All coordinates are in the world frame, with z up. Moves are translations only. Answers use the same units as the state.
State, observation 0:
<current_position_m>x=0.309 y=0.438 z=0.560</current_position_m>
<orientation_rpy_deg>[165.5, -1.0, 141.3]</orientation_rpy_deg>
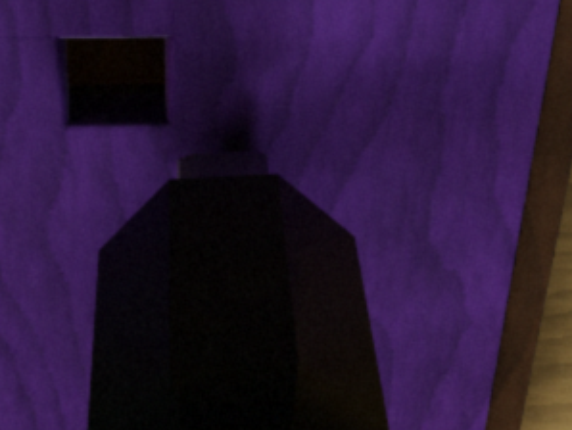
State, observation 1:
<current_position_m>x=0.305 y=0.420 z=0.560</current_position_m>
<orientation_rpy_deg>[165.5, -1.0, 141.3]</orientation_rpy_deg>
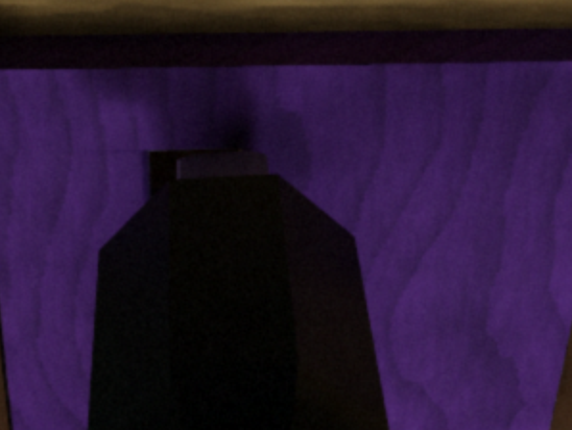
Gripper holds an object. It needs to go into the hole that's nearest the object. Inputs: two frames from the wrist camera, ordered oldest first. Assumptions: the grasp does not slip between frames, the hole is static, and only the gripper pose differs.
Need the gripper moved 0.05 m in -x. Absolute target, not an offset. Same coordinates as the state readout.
x=0.255 y=0.420 z=0.560

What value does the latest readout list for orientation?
[165.5, -1.0, 141.3]

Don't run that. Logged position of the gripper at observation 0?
x=0.309 y=0.438 z=0.560

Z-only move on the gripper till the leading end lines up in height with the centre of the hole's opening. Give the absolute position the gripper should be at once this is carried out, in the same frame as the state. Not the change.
x=0.305 y=0.420 z=0.557
